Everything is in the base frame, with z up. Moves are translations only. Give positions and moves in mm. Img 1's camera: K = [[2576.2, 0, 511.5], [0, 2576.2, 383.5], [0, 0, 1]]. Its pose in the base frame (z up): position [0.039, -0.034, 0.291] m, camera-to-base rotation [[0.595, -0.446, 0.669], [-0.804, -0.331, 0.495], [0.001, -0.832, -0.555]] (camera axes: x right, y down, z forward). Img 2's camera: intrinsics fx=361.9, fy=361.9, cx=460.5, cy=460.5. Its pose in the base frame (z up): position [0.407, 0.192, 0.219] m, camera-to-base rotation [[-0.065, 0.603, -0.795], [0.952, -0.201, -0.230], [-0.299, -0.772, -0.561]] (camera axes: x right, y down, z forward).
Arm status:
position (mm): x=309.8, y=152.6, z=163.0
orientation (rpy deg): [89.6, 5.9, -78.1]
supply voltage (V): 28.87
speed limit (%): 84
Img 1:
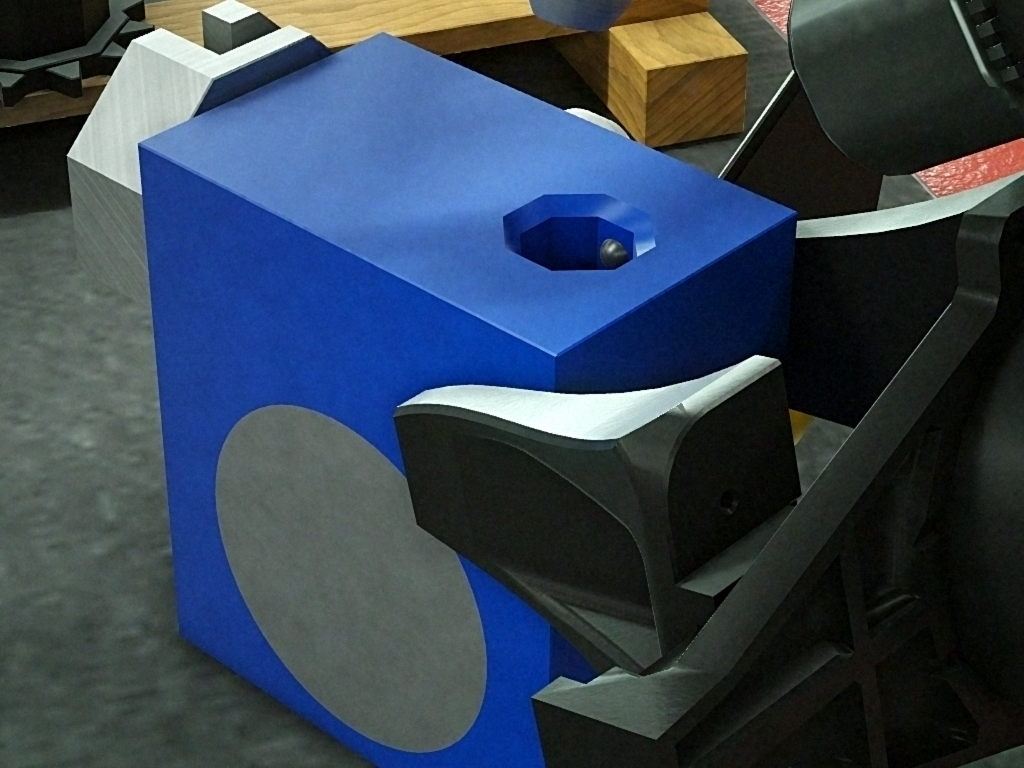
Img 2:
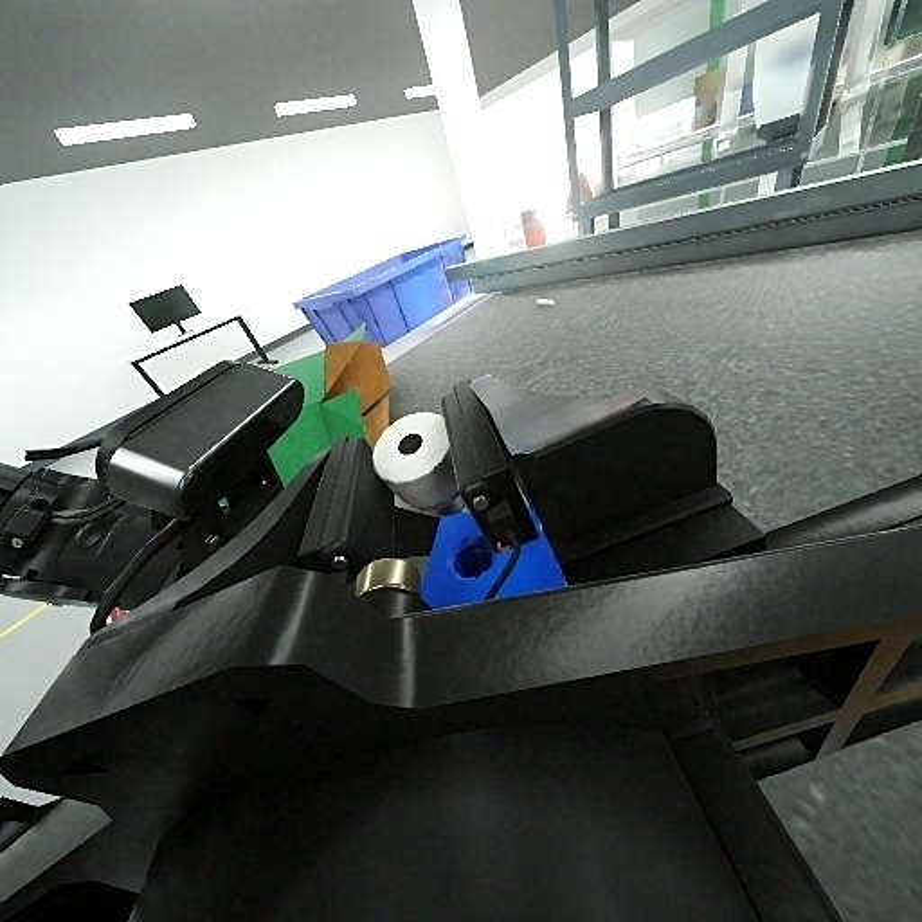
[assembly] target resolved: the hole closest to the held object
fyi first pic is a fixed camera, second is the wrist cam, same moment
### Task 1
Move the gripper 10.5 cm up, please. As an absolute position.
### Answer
x=309.8, y=152.6, z=268.0
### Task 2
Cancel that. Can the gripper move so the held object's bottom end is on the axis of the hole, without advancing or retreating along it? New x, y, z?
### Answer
x=309.0, y=150.1, z=163.0
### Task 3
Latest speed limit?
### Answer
84%
